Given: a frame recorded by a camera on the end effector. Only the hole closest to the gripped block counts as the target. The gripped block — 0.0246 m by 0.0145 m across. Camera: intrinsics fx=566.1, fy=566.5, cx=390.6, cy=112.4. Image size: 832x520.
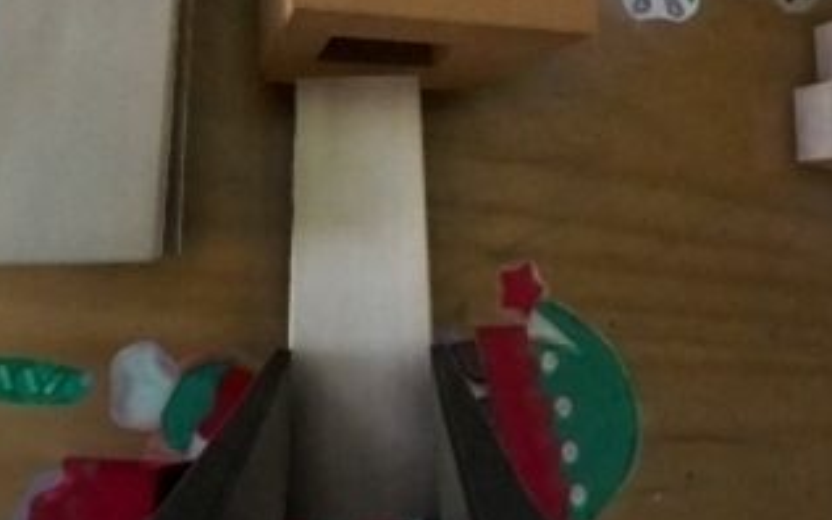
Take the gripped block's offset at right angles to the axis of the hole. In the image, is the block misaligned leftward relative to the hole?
Yes
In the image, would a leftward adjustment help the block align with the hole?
No
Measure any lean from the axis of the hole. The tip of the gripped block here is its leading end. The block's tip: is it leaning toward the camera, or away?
away
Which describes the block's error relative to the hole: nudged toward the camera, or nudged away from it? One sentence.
It's nudged away from the camera.
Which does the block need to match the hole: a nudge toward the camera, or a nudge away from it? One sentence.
It needs a nudge toward the camera.
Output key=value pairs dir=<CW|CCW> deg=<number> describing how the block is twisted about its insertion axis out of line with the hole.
dir=CCW deg=17
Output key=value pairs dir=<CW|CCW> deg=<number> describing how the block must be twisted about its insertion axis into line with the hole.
dir=CW deg=17
